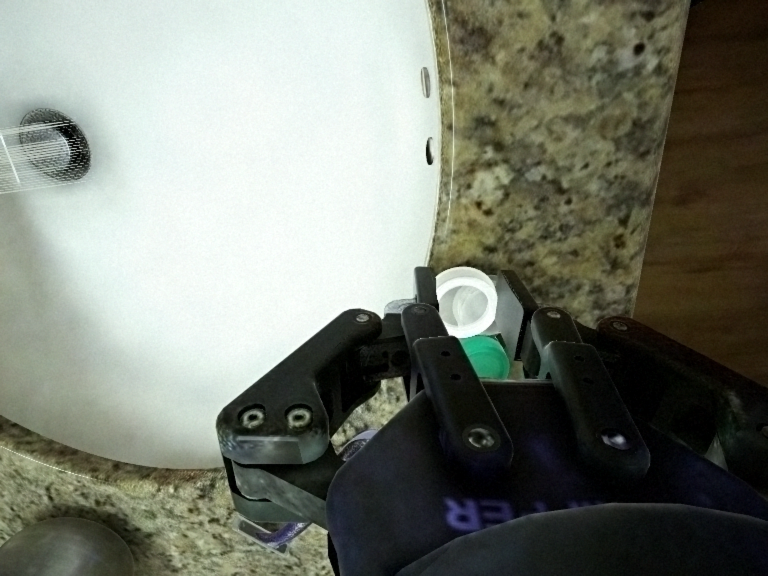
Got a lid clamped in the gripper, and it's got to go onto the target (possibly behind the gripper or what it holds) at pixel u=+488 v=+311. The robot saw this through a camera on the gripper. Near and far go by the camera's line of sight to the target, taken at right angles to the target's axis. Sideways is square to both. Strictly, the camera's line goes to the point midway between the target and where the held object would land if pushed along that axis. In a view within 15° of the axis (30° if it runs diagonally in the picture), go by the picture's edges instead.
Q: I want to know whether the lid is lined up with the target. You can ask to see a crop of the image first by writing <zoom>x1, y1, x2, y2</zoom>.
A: <zoom>380, 200, 570, 390</zoom>
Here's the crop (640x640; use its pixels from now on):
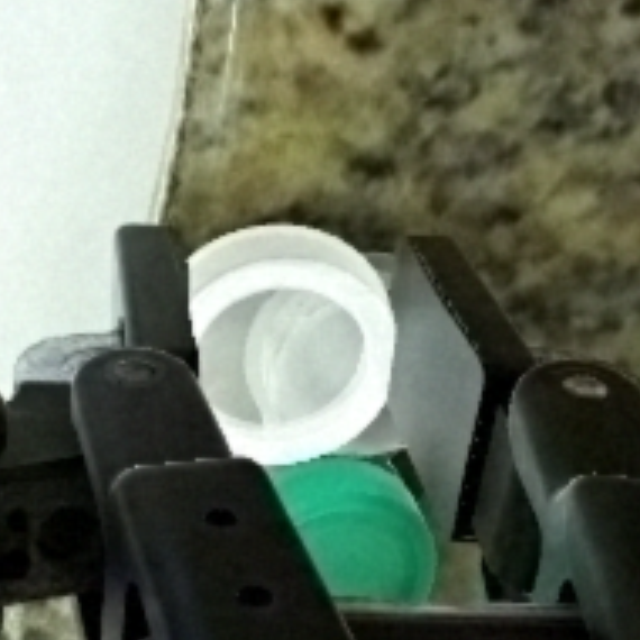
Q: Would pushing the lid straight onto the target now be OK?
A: Not yet. Move the lid 9.7 mm to the right and 15.3 mm further from the camera. Then slide it straight on.
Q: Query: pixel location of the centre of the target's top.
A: (364, 375)
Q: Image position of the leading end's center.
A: (269, 334)
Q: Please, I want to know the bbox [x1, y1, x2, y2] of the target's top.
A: [267, 287, 461, 458]
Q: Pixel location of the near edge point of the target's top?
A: (333, 294)
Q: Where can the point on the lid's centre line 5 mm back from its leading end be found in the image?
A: (275, 352)
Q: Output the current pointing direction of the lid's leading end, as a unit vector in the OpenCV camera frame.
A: [0.02, -0.43, 0.90]
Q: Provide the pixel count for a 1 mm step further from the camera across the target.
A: 6.2
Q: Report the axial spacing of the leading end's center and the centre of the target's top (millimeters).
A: 7.5 mm
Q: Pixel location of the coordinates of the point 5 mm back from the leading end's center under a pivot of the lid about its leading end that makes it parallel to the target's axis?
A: (275, 352)
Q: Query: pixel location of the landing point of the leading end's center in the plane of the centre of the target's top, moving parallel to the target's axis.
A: (261, 310)
